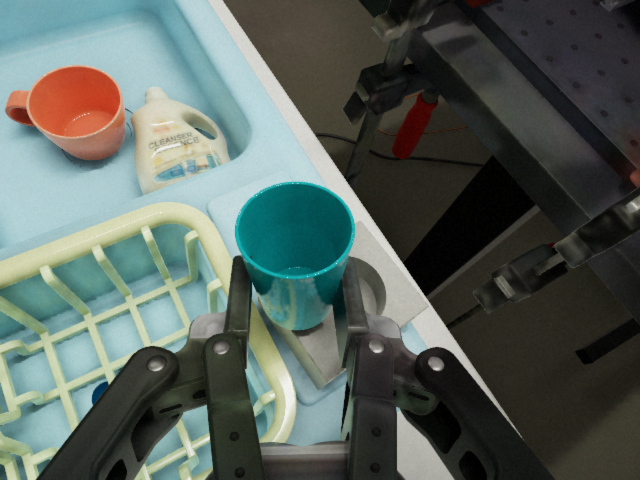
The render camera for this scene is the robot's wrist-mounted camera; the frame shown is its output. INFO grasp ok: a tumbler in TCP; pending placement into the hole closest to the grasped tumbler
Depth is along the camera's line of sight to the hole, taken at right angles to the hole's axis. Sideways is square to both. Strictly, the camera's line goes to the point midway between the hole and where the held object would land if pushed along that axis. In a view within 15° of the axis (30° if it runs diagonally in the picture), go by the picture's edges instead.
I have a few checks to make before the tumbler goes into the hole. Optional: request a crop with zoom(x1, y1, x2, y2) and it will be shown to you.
zoom(140, 130, 490, 480)
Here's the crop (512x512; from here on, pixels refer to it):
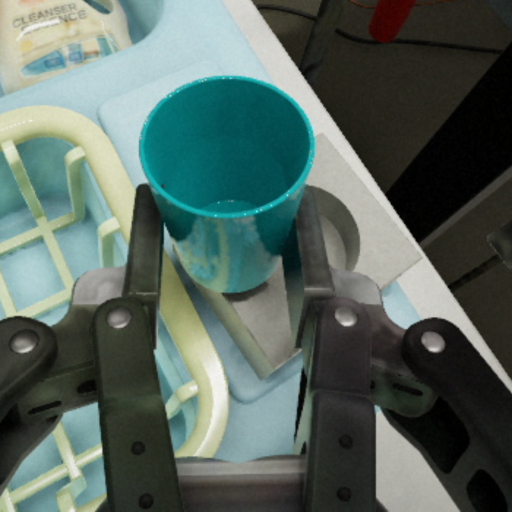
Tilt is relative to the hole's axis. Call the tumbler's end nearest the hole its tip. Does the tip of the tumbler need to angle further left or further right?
Further left
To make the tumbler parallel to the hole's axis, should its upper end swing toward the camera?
Yes
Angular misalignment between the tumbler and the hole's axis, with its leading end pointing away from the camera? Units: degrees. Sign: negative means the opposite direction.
-7
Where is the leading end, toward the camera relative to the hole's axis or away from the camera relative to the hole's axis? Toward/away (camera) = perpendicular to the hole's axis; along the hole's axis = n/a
Toward
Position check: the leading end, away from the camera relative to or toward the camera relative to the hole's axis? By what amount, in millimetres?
Toward, 13.7 mm
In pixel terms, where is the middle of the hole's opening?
(303,238)
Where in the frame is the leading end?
(230,245)
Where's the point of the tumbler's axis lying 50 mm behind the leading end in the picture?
(227,148)
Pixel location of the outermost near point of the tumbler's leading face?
(207,290)
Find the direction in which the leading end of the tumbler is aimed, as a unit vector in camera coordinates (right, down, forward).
[-0.02, 0.56, 0.83]
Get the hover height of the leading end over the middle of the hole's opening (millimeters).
5.1 mm
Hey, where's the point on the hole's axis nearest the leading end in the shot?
(306,233)
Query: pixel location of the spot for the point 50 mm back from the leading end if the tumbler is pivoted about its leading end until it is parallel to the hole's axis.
(250,181)
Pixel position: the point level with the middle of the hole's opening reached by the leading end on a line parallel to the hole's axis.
(229,250)
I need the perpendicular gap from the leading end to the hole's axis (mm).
23.4 mm
